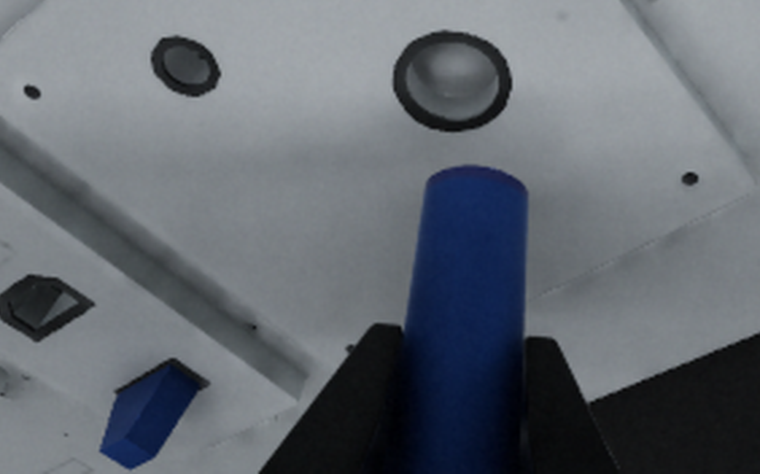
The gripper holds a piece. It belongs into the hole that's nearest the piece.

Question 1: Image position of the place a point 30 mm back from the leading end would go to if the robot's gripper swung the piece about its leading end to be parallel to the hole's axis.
[462, 364]

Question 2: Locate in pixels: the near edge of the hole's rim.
[456, 42]

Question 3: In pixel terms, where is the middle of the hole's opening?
[452, 82]

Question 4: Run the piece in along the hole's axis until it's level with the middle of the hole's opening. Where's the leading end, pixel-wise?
[484, 98]

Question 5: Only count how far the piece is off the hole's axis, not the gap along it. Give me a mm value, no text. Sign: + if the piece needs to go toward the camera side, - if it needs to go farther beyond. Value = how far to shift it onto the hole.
3

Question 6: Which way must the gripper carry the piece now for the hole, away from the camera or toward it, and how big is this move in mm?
Toward the camera, 3 mm.

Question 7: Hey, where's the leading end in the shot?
[476, 190]

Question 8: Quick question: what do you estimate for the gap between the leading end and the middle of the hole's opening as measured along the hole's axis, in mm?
25 mm

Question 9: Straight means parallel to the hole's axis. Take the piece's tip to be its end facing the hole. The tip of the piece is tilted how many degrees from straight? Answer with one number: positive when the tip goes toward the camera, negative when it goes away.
+19.1°

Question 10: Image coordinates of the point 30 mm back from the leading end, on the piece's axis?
[458, 401]
